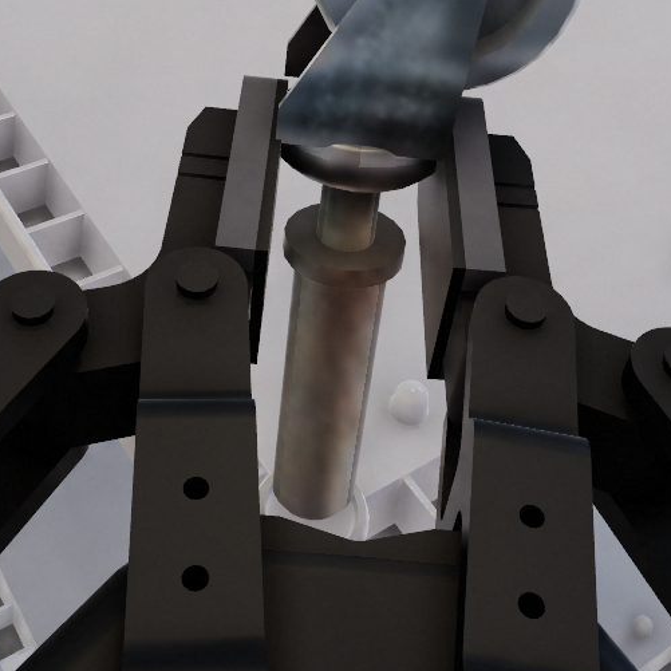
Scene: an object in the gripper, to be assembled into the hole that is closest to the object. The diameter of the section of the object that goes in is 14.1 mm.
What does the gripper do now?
Tilt the object's rear end 14° toward the camera, pivoting on its bottom. Then slide it straight in.
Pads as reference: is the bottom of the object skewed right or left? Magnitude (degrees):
left, 2°
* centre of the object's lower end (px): (311, 499)
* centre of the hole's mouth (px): (311, 508)
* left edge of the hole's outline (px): (267, 498)
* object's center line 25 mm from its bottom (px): (332, 378)
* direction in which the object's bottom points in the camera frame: [-0.14, 0.91, 0.38]
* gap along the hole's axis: 2 mm
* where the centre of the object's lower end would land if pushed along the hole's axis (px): (310, 506)
